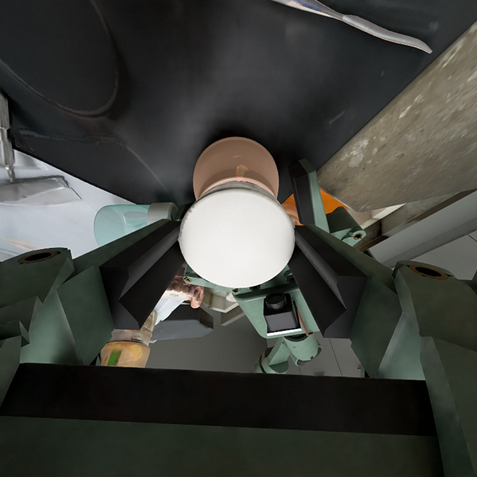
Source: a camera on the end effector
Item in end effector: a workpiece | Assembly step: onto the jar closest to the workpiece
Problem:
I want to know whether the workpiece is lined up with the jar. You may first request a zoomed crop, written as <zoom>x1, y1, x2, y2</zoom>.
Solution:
<zoom>150, 120, 290, 260</zoom>
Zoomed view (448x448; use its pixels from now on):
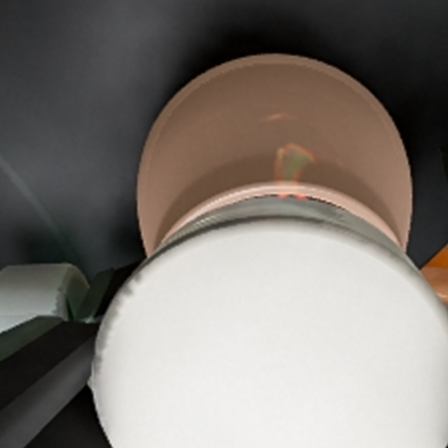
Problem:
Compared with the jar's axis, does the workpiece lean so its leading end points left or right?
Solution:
right
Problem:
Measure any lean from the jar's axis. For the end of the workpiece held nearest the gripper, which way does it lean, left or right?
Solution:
left
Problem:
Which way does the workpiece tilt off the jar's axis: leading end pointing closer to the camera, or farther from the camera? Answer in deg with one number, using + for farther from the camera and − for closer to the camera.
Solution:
+16
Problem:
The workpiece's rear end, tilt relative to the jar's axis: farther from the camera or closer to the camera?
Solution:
closer
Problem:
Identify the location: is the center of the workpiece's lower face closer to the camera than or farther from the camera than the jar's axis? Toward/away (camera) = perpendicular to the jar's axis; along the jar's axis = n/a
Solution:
farther
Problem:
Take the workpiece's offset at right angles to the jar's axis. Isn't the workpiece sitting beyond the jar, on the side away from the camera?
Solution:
Yes
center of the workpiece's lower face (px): (279, 352)
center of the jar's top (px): (279, 303)
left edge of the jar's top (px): (149, 309)
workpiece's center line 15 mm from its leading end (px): (277, 396)
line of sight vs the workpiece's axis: 28 degrees
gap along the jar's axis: 11 mm
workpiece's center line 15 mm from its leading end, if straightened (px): (282, 415)
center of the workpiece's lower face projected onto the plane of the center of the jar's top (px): (277, 315)
